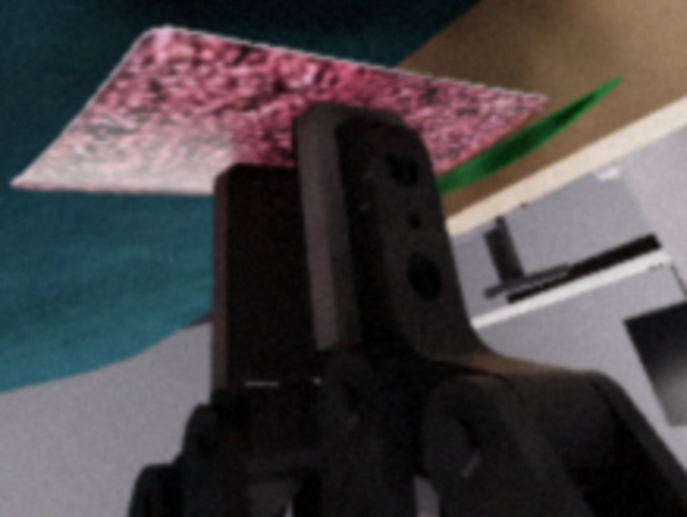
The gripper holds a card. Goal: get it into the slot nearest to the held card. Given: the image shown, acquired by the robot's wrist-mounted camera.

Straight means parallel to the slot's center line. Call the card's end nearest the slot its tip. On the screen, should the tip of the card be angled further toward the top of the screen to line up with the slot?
Yes

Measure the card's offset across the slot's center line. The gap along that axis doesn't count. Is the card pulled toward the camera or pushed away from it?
pushed

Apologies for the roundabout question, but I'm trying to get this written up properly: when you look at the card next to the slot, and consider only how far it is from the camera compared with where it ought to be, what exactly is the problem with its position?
It's too far from the camera

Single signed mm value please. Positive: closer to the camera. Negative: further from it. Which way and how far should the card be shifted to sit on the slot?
4.9
